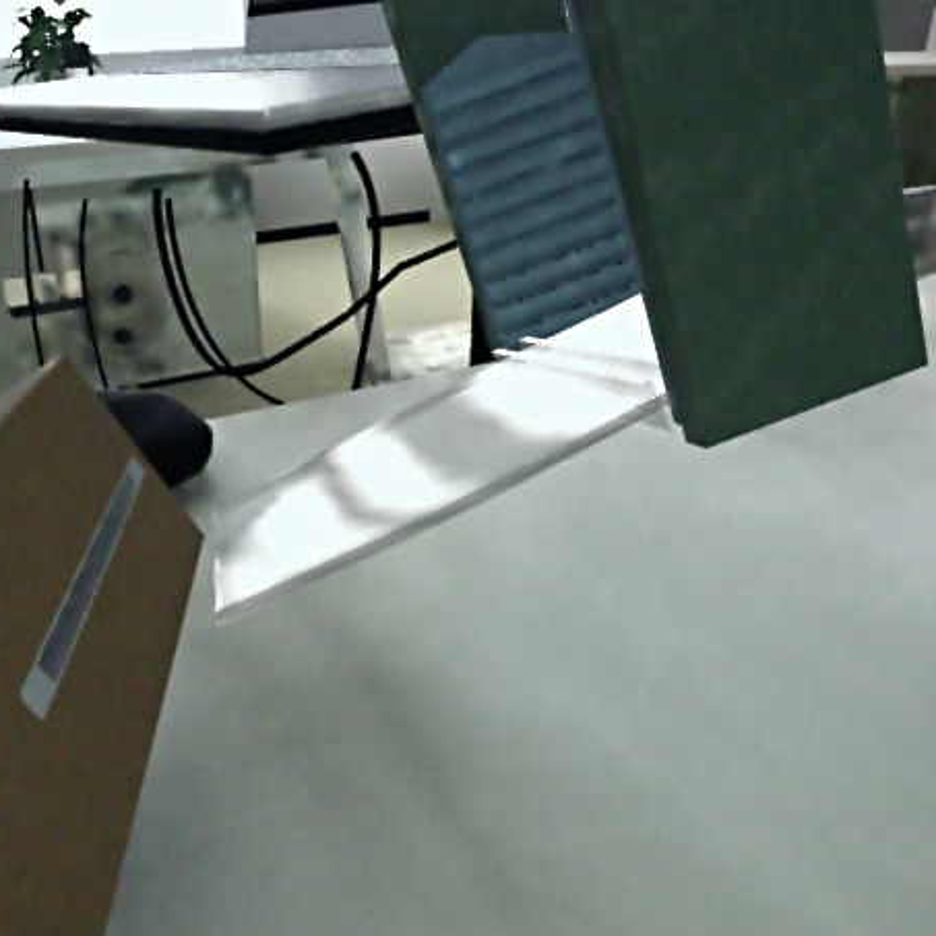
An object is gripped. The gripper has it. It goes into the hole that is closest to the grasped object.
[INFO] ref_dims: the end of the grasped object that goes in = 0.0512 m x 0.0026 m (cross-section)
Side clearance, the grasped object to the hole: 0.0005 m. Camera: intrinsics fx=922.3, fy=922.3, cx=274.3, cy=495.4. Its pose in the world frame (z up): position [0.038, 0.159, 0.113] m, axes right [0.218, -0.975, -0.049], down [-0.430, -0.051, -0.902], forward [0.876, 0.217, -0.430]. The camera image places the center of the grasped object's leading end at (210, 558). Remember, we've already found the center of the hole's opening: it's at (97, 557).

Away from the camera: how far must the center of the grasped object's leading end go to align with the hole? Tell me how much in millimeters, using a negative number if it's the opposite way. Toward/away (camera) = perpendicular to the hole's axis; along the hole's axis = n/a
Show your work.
Leading end at (210, 558), hole at (97, 557)
Gap along the axis ≈ 13.3 mm
Pushed straight in, it lands at (130, 604)
Its miss has a component of 5.0 px further from the camera
Scale that way ≈ 3.38 px/mm
Offset = 5.0 / 3.38 = 1.5 mm
So: -1.5

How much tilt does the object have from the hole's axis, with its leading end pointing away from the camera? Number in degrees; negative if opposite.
-14

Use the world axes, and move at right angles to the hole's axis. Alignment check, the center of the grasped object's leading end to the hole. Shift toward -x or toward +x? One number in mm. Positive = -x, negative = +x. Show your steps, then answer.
Move toward the bottom of the picture ≈ -7.6 mm, along [-0.25, -0.53, -0.81]
Move further from the camera ≈ -1.5 mm, along [0.95, 0.00, -0.30]
x: -7.6 × -0.25 + -1.5 × 0.95 = 0.5 mm
So: -0.5

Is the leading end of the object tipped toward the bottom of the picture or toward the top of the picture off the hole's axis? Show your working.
Leading end at (210, 558)
50 mm back along its center line: (553, 387)
If it were straight, that would be at (559, 359)
The difference has a component of 26.8 px toward the bottom of the picture
At about 8.08 px/mm, that's 26.8 / 8.08 = 3.3 mm
Its back end leans asin(3.3 / 50) = 4° that way, so its leading end points toward the top of the picture
So: up

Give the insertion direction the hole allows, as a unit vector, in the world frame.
[-0.16, 0.85, -0.51]

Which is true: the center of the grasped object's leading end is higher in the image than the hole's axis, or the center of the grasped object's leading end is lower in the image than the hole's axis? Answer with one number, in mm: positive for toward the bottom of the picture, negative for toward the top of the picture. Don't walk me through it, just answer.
+7.6

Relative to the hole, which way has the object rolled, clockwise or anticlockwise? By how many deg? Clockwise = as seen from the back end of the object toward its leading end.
clockwise, 8°

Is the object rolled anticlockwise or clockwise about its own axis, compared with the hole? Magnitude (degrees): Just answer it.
clockwise, 8°
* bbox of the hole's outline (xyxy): [41, 477, 135, 671]
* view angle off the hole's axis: 63°
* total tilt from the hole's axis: 15°
